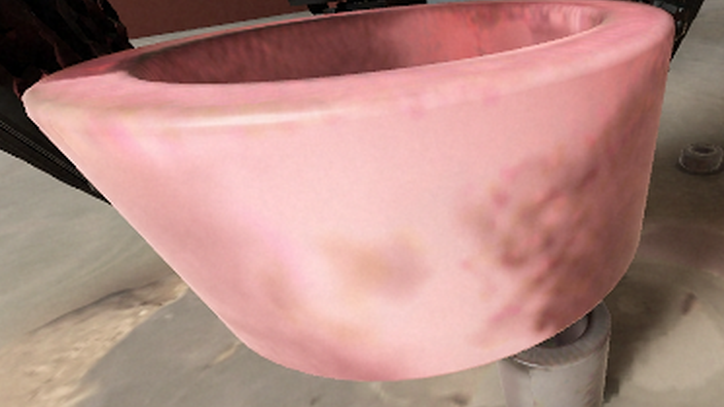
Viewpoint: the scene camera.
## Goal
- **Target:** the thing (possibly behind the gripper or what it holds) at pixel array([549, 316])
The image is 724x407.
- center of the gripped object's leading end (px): [443, 219]
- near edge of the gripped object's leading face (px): [437, 380]
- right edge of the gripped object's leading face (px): [626, 193]
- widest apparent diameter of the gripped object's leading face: 422 px
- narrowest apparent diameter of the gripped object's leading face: 226 px
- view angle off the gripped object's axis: 60°
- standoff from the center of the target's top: 26 mm
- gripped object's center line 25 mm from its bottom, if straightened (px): [402, 61]
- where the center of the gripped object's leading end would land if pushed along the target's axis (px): [469, 317]
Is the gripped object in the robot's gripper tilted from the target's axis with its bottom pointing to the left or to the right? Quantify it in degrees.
0°
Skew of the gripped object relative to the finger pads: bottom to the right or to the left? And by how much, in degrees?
0°
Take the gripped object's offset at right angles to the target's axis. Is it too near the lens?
No
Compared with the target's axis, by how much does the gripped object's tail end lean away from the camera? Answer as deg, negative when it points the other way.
-1
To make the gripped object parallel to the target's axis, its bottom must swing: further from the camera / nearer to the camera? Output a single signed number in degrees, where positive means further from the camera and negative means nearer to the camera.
-1
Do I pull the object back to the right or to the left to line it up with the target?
right
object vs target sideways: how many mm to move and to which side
18 mm, right
